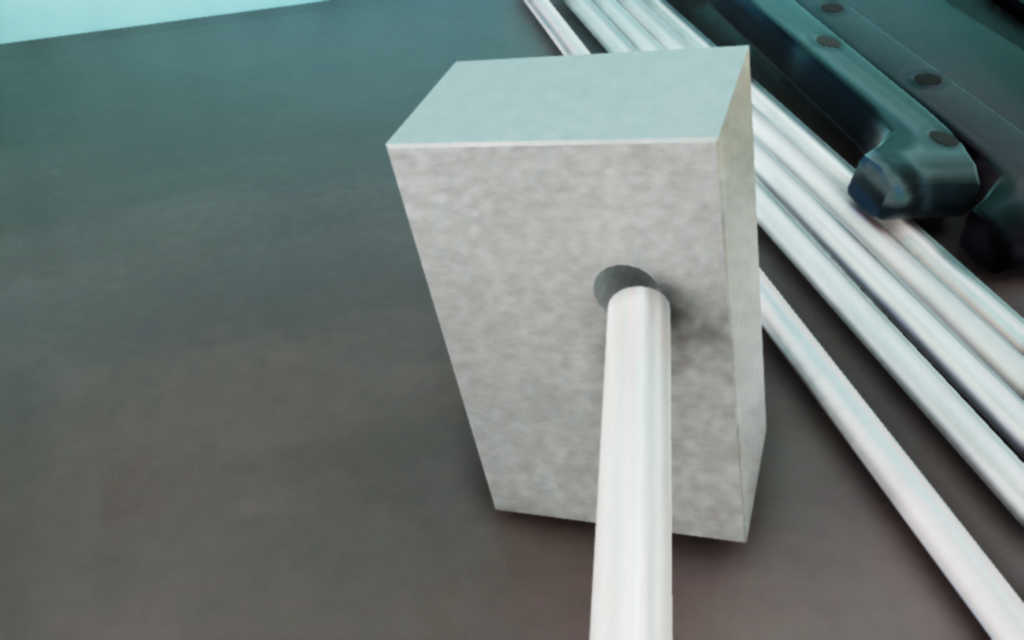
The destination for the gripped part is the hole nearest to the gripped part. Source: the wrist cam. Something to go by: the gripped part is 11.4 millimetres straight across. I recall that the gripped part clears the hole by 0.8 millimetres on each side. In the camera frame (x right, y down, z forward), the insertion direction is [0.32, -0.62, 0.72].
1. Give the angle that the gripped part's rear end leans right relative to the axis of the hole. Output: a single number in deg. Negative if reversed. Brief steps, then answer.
Leading end at (638, 307)
50 mm back along its center line: (632, 546)
If it were straight, that would be at (564, 513)
The difference has a component of 76.8 px right
At about 6.79 px/mm, that's 76.8 / 6.79 = 11.3 mm
Its rear end leans asin(11.3 / 50) = 13° that way, so its leading end points left
Final answer: 13
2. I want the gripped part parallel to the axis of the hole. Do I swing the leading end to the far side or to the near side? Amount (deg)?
4° to the far side
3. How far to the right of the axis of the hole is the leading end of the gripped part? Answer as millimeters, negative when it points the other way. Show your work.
Leading end at (638, 307), hole at (626, 293)
Gap along the axis ≈ 3.7 mm
Pushed straight in, it lands at (643, 295)
Its miss has a component of 16.3 px right
Scale that way ≈ 5.31 px/mm
Offset = 16.3 / 5.31 = 3.1 mm
Final answer: 3.1
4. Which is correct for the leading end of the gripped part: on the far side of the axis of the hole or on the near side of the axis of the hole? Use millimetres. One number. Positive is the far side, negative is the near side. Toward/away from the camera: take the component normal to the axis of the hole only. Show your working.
Leading end at (638, 307), hole at (626, 293)
Gap along the axis ≈ 3.7 mm
Pushed straight in, it lands at (643, 295)
Its miss has a component of 3.1 px to the near side
Scale that way ≈ 4.08 px/mm
Offset = 3.1 / 4.08 = 0.8 mm
Final answer: -0.8
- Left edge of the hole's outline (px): (594, 281)
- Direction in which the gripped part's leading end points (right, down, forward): [0.11, -0.73, 0.68]
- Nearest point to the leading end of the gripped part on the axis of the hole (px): (622, 305)
